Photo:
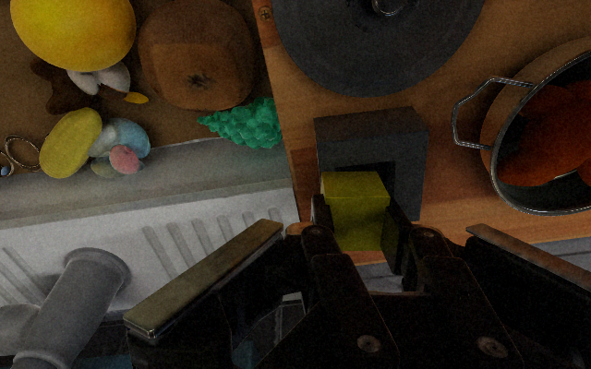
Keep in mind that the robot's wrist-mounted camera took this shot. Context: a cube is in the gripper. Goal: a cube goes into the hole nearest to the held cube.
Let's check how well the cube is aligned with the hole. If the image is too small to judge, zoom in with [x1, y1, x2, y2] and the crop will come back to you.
[220, 100, 400, 280]
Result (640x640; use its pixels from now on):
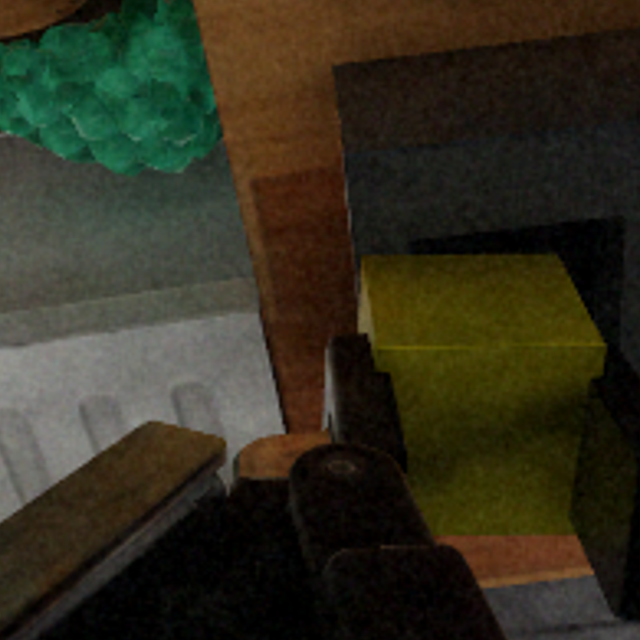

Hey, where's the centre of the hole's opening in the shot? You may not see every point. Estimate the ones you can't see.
(517, 316)

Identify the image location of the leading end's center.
(453, 342)

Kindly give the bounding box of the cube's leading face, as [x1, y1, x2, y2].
[355, 253, 558, 424]

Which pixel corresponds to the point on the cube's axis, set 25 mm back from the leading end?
(479, 431)

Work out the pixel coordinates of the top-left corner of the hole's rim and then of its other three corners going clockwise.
(407, 240), (625, 215), (617, 385), (420, 406)

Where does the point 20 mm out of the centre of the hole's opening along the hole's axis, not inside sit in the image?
(542, 400)

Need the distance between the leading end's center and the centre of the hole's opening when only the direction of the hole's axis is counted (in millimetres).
3.0 mm

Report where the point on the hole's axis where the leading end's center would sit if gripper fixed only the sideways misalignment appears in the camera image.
(520, 327)

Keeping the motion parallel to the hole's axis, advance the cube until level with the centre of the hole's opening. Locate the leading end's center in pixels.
(450, 330)

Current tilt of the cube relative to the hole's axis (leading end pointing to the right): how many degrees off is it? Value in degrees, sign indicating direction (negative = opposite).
-2

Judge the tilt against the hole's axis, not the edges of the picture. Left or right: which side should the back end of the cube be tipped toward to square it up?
Left

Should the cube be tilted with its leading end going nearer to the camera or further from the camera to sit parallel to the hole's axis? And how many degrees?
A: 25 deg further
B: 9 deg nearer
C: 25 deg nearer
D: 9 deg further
B

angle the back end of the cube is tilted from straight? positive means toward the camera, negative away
+9°

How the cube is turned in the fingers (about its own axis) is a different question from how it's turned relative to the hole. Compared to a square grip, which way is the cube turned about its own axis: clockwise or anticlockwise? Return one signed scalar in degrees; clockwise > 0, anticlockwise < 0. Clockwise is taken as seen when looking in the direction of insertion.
-2

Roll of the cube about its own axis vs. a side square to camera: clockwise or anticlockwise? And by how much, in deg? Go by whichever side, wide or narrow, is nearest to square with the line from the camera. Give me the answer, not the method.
Clockwise, 18 deg

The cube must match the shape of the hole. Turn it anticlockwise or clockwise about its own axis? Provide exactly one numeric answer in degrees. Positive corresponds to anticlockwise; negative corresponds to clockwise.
7

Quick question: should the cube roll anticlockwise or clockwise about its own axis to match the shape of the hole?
Anticlockwise

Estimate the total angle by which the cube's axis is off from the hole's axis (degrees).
9 deg
